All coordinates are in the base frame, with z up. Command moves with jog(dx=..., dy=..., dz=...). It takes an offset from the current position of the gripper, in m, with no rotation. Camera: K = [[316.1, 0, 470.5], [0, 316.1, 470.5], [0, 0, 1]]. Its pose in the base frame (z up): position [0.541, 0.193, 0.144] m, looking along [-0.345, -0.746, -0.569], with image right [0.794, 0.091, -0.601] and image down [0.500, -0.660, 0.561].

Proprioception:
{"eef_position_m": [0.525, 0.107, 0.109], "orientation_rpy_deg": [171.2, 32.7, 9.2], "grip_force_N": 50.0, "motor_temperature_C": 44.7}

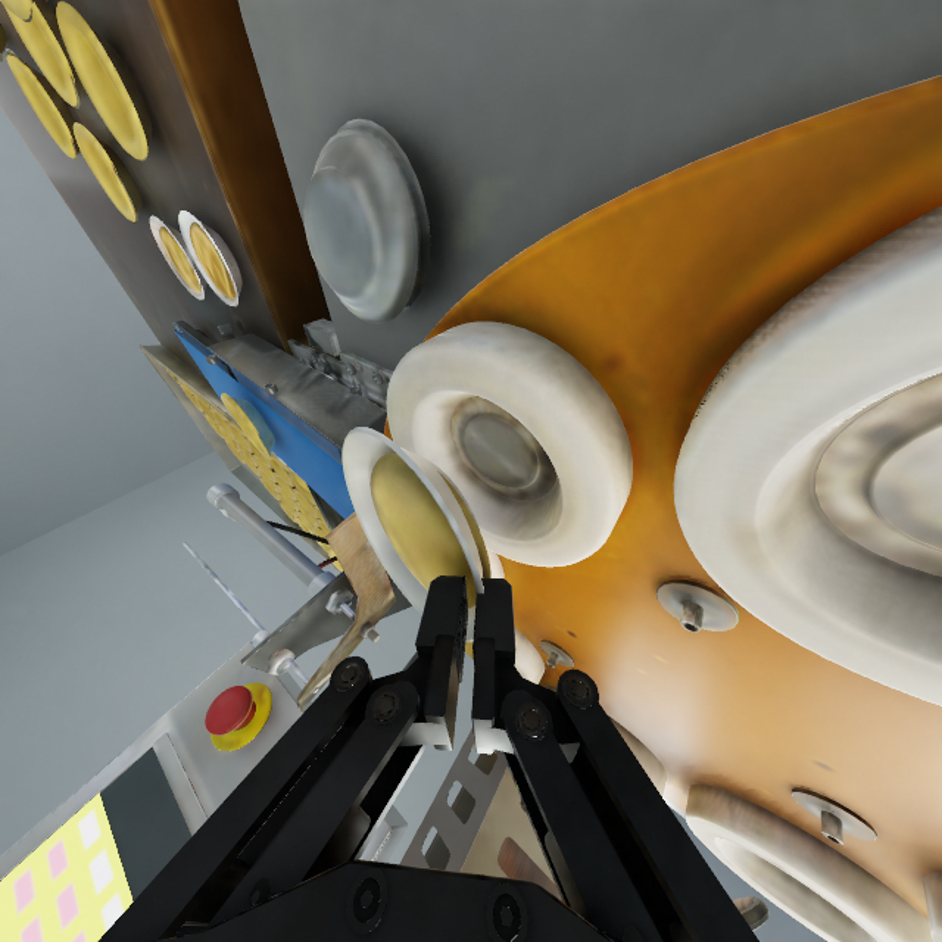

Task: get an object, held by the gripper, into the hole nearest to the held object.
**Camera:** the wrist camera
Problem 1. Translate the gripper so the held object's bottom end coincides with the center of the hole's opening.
jog(dx=-0.001, dy=-0.001, dz=-0.026)
